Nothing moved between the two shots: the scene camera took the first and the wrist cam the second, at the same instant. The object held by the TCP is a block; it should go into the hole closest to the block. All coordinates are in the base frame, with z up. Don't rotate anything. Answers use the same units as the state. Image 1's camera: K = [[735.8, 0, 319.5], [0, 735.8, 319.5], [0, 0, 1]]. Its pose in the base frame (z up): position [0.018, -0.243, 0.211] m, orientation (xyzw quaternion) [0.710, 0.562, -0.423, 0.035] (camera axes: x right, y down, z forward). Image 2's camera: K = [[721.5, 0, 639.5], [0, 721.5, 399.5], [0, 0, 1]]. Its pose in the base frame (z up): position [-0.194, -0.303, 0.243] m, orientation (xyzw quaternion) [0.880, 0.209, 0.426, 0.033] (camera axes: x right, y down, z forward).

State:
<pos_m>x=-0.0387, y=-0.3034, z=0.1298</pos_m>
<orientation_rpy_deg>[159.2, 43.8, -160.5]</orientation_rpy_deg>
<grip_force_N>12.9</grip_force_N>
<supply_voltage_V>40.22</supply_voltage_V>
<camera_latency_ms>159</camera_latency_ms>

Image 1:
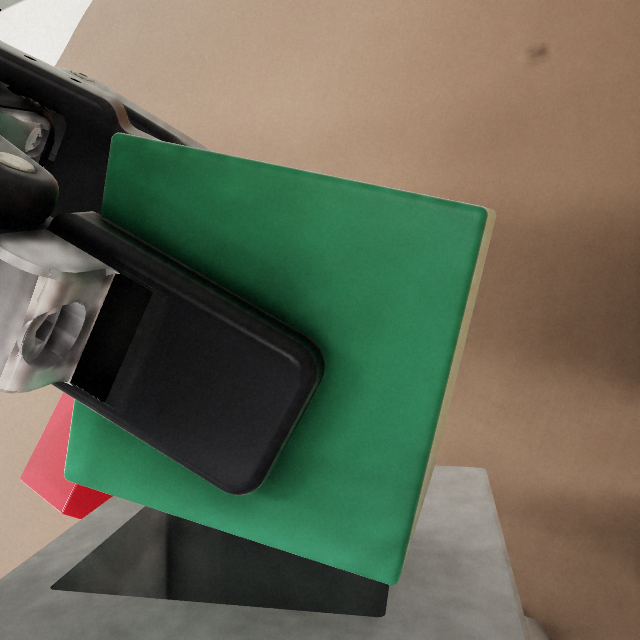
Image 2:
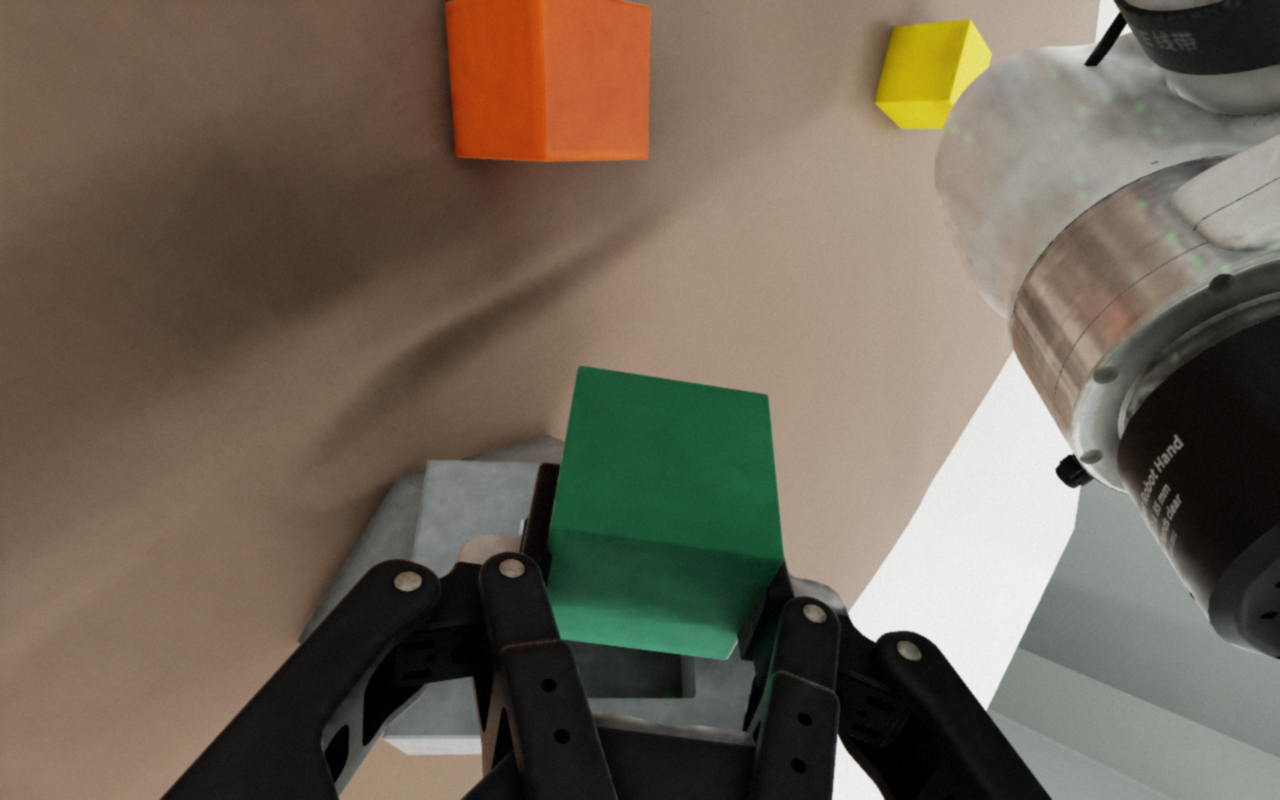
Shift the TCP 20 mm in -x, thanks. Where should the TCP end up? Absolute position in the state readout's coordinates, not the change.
x=-0.0587, y=-0.3034, z=0.1298
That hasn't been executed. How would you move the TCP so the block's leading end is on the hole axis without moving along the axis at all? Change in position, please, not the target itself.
x=-0.0062, y=-0.0084, z=-0.0029
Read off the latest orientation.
[159.2, 43.8, -160.5]
